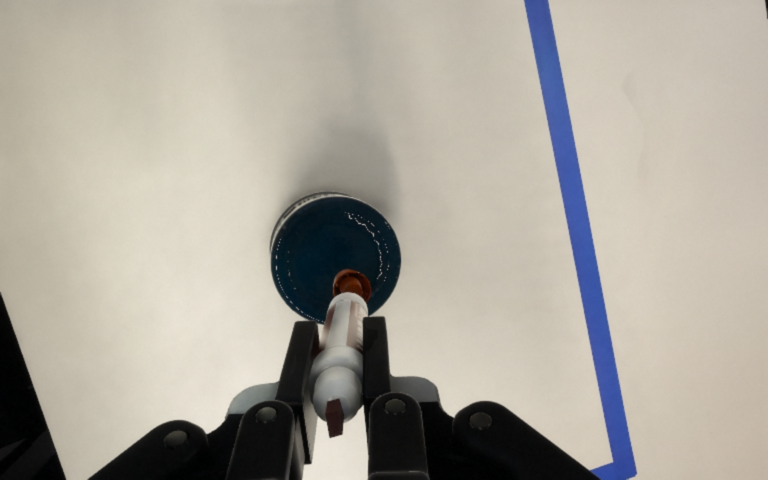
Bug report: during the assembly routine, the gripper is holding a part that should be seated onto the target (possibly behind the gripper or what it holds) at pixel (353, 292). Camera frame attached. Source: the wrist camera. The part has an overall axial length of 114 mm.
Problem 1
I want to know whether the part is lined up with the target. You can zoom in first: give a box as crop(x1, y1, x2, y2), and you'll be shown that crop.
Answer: crop(290, 270, 390, 370)
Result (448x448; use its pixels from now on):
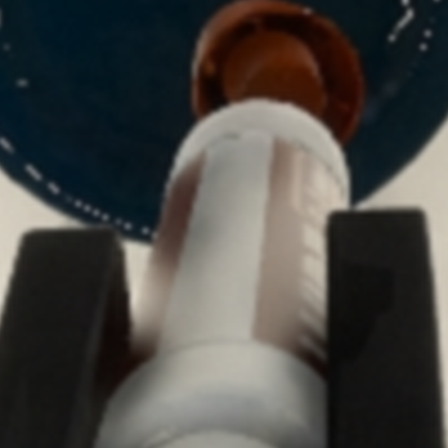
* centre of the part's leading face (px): [260, 186]
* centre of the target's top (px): [285, 101]
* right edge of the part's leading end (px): [348, 185]
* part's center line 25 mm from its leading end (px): [252, 249]
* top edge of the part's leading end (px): [259, 99]
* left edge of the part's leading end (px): [171, 187]
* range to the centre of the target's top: 23.5 cm
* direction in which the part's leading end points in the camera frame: [-0.04, -0.08, 1.00]
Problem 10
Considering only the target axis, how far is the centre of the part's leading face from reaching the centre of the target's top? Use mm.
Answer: Can't tell exactly when looking along the axis: about 0 to 21 mm. A look from the side would help.
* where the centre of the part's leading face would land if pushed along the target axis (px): [249, 163]
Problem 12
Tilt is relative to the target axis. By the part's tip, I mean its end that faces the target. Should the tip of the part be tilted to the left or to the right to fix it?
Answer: The tip should be tilted to the left.
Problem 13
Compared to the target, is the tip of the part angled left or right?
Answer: Right.
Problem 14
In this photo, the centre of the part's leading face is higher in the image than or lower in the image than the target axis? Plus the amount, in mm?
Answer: lower, 6.5 mm
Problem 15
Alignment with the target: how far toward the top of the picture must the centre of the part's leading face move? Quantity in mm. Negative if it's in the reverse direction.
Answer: 6.5
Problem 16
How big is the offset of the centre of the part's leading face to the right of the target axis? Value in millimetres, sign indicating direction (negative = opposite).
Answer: -3.8
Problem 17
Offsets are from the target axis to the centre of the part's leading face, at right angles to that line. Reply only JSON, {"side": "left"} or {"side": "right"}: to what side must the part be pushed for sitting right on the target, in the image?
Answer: {"side": "right"}
